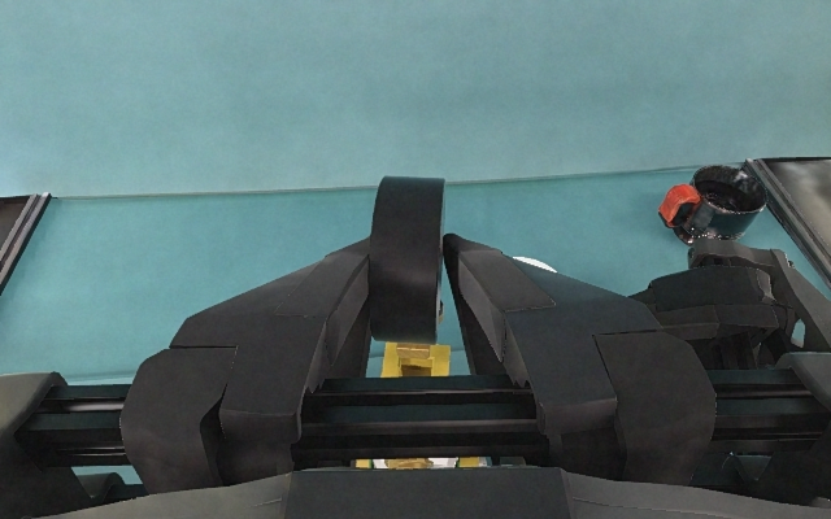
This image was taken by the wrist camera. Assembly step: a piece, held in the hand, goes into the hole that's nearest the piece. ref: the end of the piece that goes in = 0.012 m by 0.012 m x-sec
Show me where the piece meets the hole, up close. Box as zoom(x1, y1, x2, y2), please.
zoom(330, 270, 490, 430)
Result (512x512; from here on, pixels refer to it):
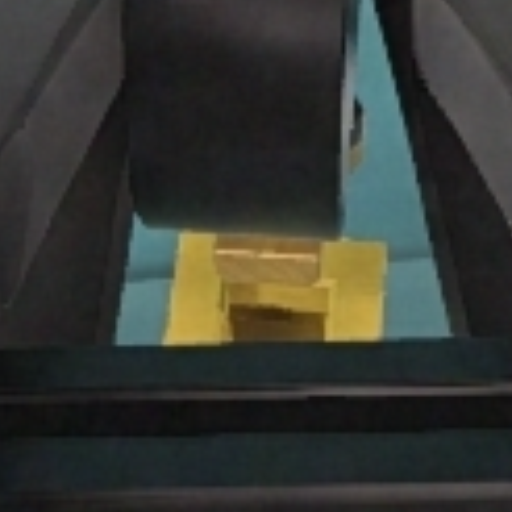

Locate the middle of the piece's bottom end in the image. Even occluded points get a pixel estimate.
(272, 247)

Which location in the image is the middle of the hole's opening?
(273, 325)

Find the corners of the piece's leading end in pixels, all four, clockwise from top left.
(231, 204), (322, 210), (315, 292), (221, 285)

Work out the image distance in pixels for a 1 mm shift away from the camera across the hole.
7.5

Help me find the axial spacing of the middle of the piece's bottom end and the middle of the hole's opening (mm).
12 mm

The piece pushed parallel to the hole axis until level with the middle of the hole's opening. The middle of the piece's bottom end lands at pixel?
(272, 296)

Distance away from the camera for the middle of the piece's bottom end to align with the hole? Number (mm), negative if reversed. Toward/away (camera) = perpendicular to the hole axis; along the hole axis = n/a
-4

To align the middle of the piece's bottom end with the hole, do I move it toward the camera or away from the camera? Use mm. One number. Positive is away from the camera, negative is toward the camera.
-4

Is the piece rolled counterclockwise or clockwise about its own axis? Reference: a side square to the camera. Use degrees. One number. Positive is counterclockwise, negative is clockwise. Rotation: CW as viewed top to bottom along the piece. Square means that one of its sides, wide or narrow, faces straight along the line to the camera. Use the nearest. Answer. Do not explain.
-7

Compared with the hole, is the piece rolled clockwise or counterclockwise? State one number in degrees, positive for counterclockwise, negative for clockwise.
1

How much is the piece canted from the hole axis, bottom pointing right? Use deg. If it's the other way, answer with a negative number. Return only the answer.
1
